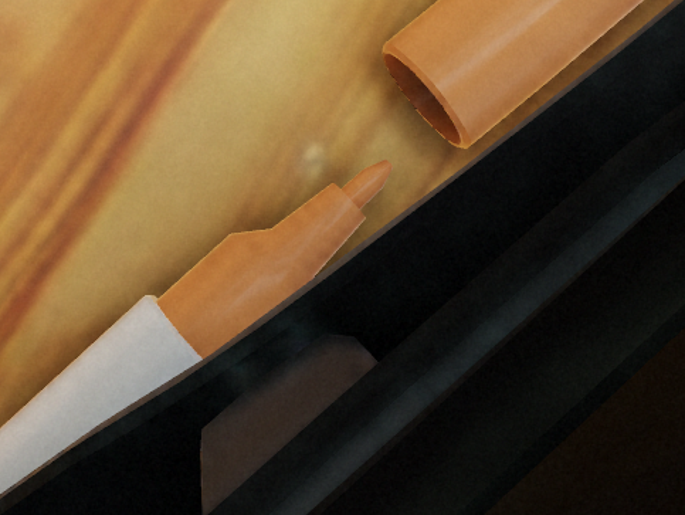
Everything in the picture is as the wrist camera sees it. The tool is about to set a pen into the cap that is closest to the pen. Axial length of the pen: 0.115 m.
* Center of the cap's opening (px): [422, 99]
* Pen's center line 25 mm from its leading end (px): [186, 350]
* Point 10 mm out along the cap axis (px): [339, 166]
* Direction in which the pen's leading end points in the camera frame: [0.74, -0.67, 0.07]
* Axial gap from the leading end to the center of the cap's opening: 6.5 mm
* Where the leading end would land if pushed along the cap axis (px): [443, 118]
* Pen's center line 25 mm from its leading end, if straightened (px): [175, 338]
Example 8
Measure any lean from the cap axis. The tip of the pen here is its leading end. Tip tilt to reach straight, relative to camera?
3° away from the camera.
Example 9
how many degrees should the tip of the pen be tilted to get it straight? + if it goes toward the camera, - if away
-3°
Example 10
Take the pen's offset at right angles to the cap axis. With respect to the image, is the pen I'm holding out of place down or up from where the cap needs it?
down
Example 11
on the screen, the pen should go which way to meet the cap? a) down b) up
b
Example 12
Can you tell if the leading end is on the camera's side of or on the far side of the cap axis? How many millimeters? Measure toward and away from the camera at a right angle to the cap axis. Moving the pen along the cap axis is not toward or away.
Camera's side, 1.8 mm
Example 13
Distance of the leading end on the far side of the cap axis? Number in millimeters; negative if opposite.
-1.8
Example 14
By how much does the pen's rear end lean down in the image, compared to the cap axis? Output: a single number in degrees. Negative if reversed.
3
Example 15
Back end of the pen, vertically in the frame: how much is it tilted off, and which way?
3°, down
